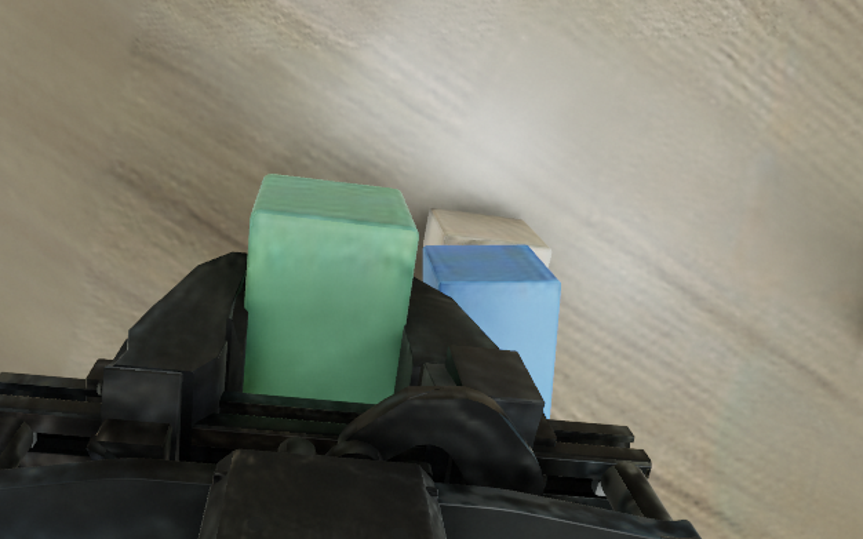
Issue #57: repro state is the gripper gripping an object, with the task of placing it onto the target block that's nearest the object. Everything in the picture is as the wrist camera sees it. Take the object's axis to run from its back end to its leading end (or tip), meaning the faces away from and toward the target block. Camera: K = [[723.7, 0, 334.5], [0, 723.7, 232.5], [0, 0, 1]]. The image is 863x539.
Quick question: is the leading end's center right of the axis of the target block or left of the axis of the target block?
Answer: Left

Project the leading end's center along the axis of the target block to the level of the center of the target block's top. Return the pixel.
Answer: (320, 297)

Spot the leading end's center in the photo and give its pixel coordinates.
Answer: (320, 306)

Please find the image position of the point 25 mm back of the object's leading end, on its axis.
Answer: (319, 359)

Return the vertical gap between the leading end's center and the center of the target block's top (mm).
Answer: 5.6 mm

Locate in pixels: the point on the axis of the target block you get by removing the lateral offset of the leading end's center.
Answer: (501, 408)

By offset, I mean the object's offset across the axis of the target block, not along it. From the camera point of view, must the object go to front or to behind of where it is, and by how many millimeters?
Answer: To behind, 34.9 mm

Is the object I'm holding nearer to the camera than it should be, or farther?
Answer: It's nearer than it should be.

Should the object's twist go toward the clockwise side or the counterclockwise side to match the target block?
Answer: counterclockwise

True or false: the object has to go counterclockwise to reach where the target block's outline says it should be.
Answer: True.

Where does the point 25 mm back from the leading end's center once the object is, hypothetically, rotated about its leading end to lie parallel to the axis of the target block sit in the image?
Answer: (318, 357)

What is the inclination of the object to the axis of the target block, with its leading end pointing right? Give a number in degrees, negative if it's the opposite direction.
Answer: -0.2

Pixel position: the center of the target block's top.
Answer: (496, 396)
